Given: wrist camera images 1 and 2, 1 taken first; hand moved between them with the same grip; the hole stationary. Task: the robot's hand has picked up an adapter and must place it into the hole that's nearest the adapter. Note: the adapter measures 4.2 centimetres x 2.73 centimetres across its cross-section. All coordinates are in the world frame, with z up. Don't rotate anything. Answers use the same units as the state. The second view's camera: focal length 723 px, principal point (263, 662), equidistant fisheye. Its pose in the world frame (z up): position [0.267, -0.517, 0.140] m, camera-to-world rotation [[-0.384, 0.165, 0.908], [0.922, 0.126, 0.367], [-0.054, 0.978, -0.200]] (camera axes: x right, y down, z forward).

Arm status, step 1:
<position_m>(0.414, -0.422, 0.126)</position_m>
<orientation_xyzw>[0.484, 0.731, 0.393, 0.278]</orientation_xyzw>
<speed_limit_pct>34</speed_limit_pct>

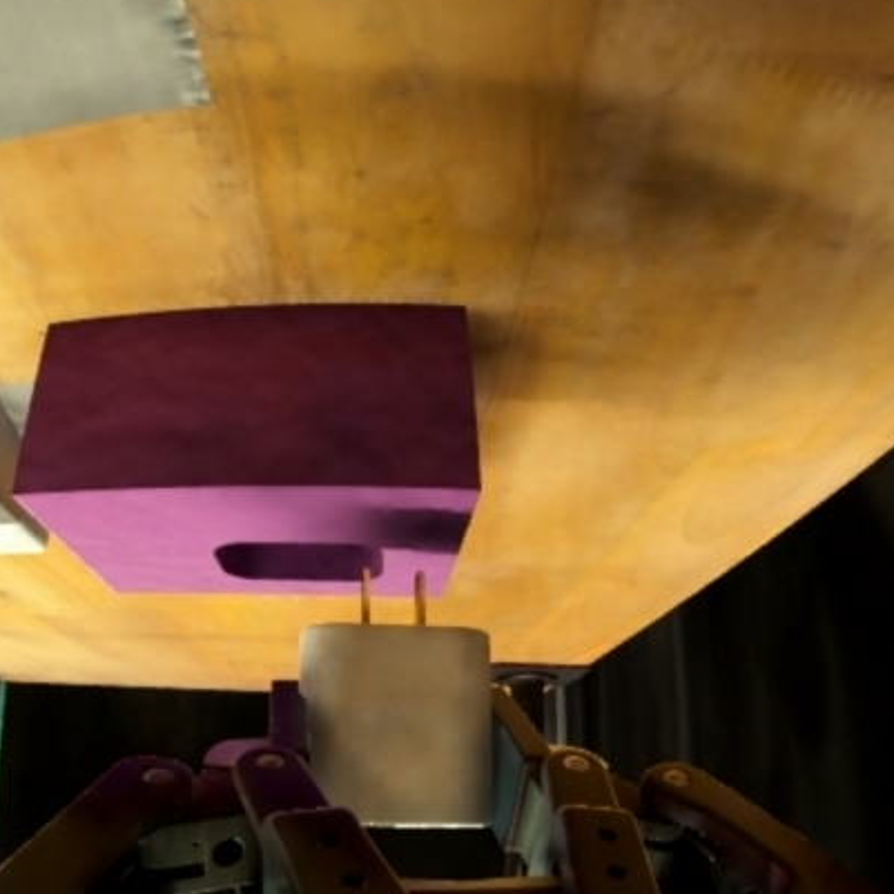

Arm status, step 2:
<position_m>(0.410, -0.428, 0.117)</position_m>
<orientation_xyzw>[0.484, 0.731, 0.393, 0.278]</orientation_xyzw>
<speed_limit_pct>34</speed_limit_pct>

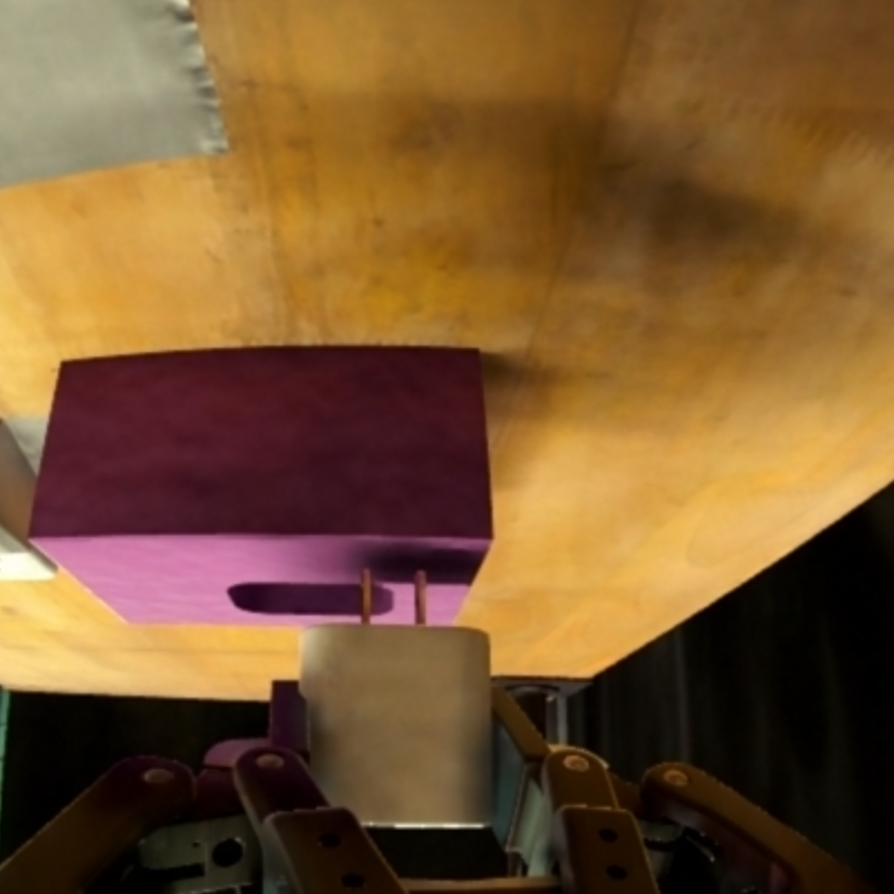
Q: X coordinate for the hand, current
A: 0.410 m
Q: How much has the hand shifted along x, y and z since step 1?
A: (-0.004, -0.006, -0.009)
